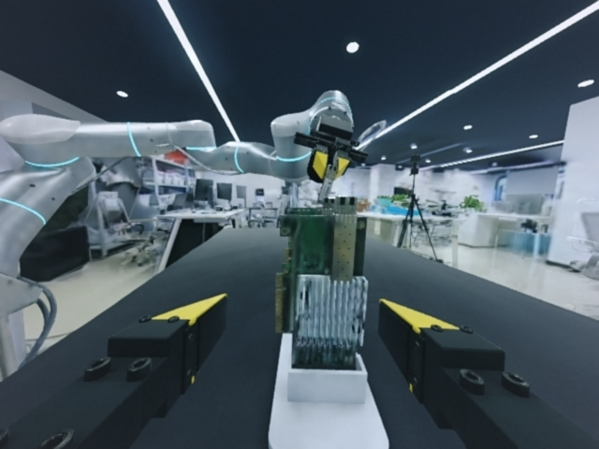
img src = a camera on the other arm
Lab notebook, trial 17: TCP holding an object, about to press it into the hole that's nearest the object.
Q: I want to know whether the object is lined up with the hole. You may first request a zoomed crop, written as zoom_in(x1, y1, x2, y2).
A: zoom_in(280, 140, 380, 240)
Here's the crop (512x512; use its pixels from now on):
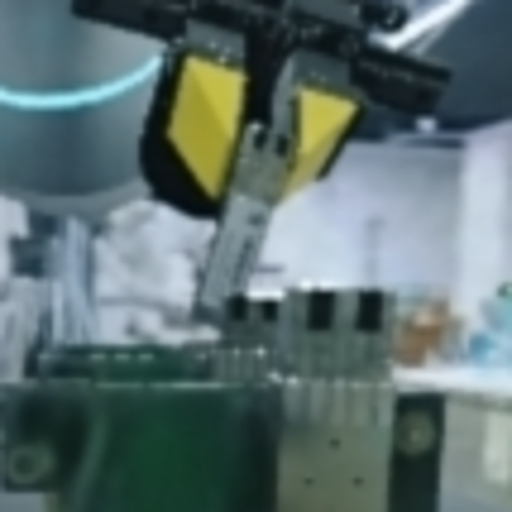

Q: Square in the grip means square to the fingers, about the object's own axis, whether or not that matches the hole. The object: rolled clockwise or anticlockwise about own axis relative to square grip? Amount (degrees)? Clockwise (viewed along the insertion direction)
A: Unclear from this view: somewhere between 43° clockwise and 5° anticlockwise. I'd look again from closer, or from another side.

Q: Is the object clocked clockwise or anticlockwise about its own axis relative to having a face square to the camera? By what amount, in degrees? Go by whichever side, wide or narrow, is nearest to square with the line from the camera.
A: Hard to tell from this view: probably between 6° clockwise and 42° anticlockwise. A closer look or another angle would help.

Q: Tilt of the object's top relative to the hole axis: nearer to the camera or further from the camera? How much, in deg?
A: 13° nearer

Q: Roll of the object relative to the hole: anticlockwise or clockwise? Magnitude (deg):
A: Hard to tell from this view: somewhere between 6° clockwise and 42° anticlockwise. A closer look or another angle would help.

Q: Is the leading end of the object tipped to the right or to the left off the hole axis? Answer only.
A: left

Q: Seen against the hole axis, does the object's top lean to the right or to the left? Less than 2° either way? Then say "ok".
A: right
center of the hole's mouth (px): (210, 340)
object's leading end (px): (209, 324)
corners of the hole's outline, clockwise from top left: (185, 338), (232, 340), (236, 341), (188, 340)
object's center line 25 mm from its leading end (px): (236, 242)
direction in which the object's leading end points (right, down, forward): [-0.27, 0.90, 0.35]
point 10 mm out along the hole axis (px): (212, 305)
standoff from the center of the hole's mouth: 4.4 mm
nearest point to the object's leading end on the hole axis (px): (211, 324)
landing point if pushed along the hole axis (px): (208, 339)
